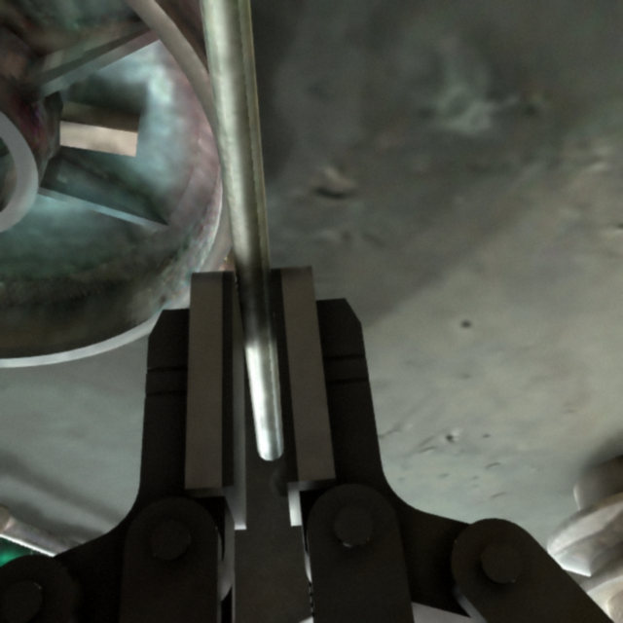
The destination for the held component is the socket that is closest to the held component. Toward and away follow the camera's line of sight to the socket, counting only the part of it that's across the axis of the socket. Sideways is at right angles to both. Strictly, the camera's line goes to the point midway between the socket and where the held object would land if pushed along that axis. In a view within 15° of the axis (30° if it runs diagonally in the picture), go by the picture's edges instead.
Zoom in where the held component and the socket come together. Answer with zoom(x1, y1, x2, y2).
zoom(200, 370, 360, 530)
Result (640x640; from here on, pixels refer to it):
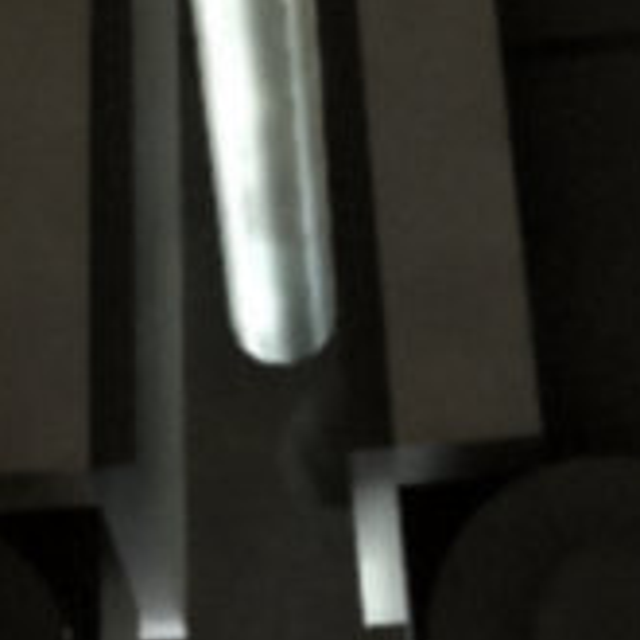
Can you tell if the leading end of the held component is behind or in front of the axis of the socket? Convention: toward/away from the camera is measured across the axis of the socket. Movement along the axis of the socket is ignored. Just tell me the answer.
in front
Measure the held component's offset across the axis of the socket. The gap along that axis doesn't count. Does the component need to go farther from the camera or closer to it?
Farther from the camera, by 1.5 mm.
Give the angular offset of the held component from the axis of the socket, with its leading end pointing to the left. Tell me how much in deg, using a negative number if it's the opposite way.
9
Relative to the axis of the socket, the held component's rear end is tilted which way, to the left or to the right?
right
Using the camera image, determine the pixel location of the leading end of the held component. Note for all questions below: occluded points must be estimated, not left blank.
(283, 317)
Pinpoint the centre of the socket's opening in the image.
(347, 444)
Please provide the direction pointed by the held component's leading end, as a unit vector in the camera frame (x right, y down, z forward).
[0.01, 0.64, 0.77]
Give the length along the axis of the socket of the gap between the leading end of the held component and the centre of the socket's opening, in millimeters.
19.8 mm
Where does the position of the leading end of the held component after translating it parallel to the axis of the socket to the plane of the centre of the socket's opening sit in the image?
(349, 467)
